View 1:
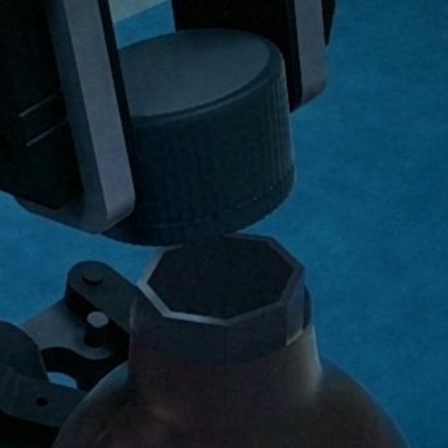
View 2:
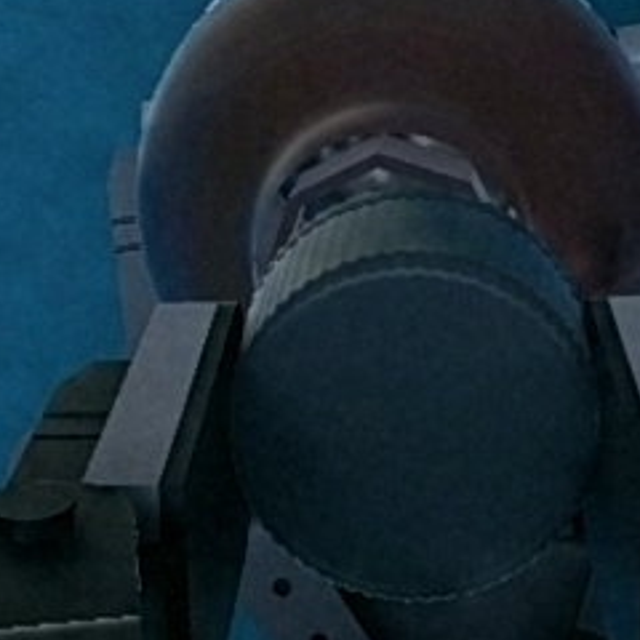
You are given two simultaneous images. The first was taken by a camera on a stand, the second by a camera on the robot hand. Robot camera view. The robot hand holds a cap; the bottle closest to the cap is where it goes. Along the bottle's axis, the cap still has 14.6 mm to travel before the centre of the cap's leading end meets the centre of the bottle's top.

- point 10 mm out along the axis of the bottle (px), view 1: (217, 220)
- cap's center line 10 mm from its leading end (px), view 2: (414, 392)
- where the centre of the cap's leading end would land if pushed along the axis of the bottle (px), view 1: (191, 276)
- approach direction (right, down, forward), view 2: [0.03, -0.10, 0.99]
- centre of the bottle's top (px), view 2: (389, 279)
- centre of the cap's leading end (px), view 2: (415, 348)
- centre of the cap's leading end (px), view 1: (188, 193)
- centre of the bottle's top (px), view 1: (219, 276)
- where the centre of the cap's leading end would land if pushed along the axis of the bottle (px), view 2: (416, 312)
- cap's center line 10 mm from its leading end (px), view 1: (179, 130)
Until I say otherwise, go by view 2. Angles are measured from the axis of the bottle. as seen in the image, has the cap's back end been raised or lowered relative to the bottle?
it's been lowered.
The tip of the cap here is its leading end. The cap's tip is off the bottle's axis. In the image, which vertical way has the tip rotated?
Up
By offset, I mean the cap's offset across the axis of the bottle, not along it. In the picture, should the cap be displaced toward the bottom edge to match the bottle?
No
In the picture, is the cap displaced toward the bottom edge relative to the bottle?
Yes
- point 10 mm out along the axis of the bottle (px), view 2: (386, 302)
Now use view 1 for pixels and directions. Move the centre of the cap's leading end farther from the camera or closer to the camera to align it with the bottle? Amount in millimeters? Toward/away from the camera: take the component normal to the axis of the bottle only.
0 mm
